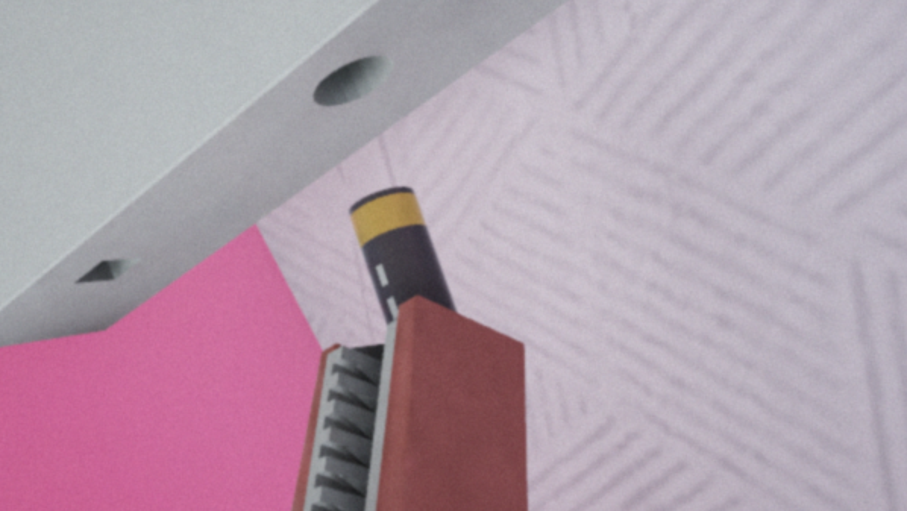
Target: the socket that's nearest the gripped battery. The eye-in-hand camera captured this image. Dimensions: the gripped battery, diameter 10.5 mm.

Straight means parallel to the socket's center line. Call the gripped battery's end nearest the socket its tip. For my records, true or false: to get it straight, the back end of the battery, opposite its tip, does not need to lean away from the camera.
False
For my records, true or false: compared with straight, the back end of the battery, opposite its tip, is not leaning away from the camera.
True
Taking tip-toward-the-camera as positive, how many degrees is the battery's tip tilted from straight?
-4 degrees
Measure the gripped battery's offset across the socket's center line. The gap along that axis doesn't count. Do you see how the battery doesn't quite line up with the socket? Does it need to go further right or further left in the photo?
It needs to go further right.
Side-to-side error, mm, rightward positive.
-3.9 mm
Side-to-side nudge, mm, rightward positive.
3.9 mm
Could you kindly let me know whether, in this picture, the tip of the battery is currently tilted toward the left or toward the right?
The tip is tilted toward the right.
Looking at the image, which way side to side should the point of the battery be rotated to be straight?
Left
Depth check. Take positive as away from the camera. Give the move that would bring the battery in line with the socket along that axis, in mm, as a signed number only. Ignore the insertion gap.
+3.1
